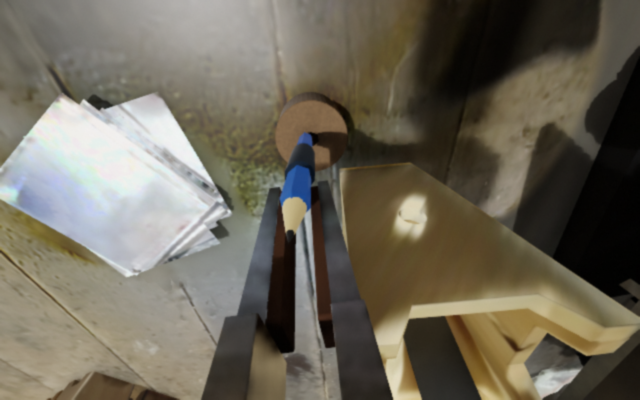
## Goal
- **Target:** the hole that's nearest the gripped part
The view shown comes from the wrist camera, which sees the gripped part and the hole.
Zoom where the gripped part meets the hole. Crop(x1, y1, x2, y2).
crop(250, 80, 350, 180)
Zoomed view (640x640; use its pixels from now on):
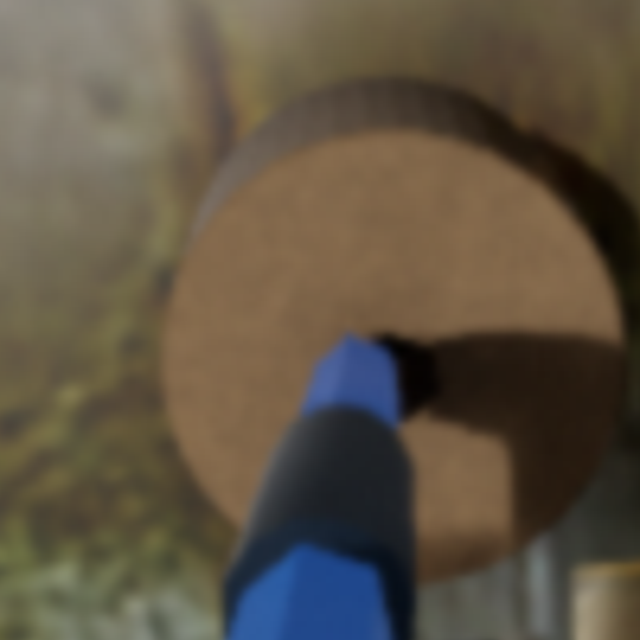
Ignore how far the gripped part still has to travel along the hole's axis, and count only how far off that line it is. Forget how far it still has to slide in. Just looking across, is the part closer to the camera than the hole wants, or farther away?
closer
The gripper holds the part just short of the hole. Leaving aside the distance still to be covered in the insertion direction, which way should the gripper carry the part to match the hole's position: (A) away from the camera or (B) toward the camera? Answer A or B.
A
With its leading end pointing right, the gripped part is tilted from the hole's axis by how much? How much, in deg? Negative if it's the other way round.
1
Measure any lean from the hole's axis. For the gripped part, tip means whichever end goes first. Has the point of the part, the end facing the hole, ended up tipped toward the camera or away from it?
Away from it
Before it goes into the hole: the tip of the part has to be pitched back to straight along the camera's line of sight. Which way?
Toward the lens
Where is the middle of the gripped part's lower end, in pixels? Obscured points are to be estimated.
(357, 379)
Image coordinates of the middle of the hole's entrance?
(395, 379)
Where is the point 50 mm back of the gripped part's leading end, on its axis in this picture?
(339, 492)
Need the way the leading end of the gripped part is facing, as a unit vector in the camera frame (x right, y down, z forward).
[-0.03, -0.41, 0.91]
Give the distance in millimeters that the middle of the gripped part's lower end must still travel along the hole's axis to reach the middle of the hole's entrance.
2.8 mm
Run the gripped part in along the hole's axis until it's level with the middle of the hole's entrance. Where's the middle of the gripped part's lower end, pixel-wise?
(357, 370)
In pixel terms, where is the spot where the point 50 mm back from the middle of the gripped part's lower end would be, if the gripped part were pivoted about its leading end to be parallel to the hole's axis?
(360, 579)
